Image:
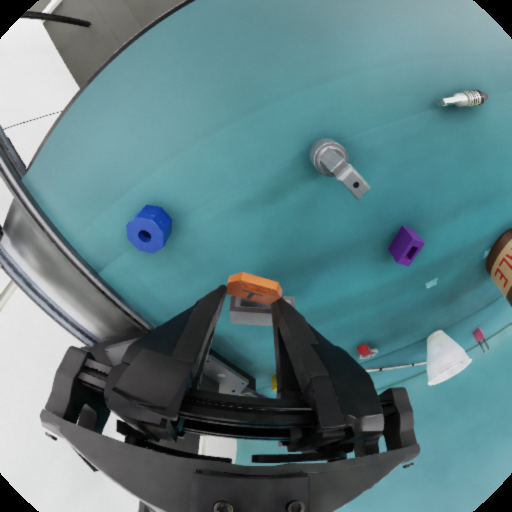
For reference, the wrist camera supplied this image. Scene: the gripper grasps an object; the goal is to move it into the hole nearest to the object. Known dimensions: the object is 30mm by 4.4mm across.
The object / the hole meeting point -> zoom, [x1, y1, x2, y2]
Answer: [190, 210, 340, 360]
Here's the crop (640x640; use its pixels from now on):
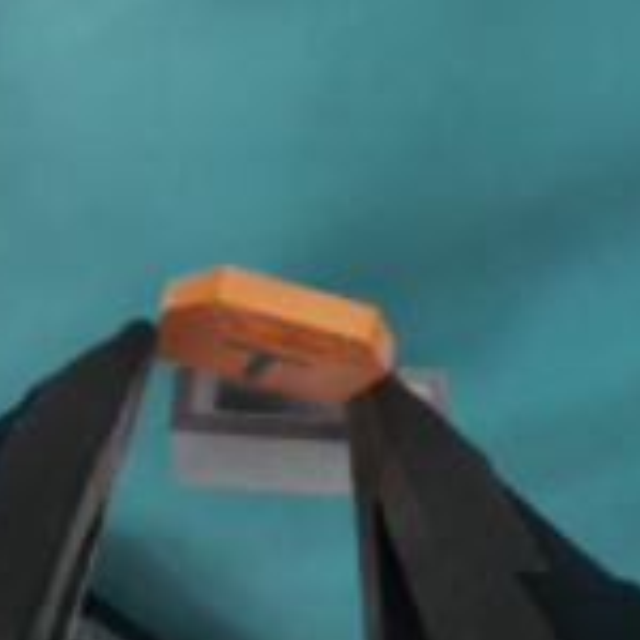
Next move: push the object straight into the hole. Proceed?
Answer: Not yet. Swing the object's tail end 6° left and 7° farther from the camera, pivoting on its leading end. Roll it 11° counterclockwise, as seen from its tail end. Move the object 11.3 mm right and 0.7 mm closer to the camera. Then slide it straight in.
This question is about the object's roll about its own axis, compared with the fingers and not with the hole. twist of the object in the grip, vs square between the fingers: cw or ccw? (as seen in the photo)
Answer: cw
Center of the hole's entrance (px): [311, 399]
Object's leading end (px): [246, 369]
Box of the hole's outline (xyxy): [214, 376, 406, 421]
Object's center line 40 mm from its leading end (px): [286, 318]
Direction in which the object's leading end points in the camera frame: [-0.15, 0.32, 0.93]
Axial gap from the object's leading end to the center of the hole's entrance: 4.6 mm
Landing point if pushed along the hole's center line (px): [245, 378]
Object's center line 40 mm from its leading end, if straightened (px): [260, 273]
